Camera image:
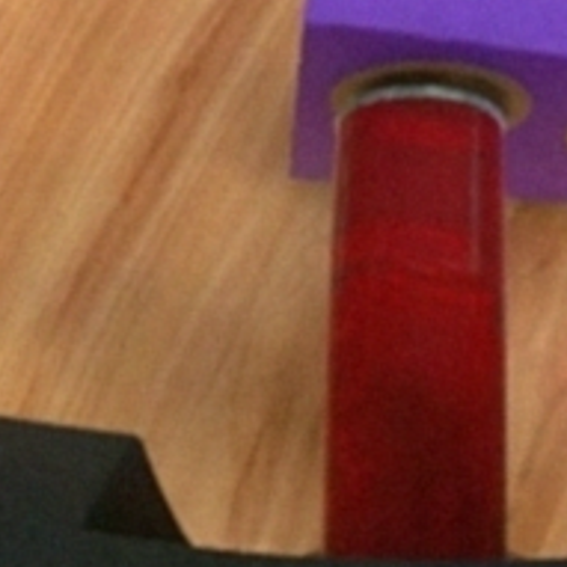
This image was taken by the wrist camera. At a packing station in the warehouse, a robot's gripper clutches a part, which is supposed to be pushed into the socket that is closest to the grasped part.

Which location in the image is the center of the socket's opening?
[430, 106]

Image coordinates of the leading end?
[420, 124]

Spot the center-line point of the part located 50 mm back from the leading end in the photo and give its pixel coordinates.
[416, 334]

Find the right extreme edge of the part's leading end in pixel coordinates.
[504, 126]

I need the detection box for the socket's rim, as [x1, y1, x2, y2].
[347, 69, 513, 136]

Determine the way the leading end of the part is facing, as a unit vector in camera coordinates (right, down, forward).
[0.01, -0.96, 0.29]

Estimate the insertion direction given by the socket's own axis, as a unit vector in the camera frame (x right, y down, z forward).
[0.02, -0.97, 0.24]

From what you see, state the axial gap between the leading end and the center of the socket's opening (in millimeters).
7 mm

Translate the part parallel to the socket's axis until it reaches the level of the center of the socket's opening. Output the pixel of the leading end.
[421, 98]

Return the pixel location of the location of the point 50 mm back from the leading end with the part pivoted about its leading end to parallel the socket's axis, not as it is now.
[414, 335]

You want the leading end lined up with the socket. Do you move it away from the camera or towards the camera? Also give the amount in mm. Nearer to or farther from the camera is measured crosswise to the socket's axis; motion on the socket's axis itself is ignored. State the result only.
away, 5 mm
